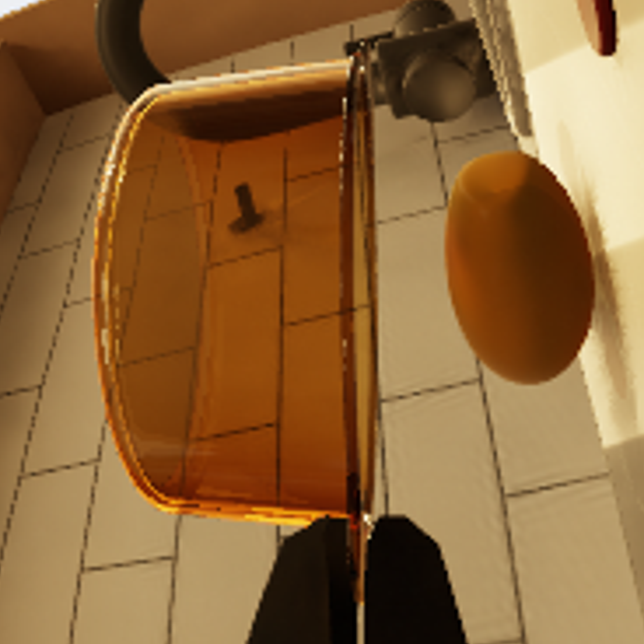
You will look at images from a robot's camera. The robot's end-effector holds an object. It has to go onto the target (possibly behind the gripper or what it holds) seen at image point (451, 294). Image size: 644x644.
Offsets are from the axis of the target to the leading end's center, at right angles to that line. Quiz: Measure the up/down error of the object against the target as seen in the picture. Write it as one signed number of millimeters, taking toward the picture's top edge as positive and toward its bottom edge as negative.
+3.2 mm
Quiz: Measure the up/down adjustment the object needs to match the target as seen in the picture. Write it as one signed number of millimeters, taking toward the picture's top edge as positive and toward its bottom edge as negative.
-3.2 mm
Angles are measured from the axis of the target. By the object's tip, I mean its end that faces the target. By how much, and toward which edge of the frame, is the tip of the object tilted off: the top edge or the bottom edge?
12° toward the bottom edge
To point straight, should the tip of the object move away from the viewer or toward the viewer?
toward
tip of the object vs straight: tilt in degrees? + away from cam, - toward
+6°
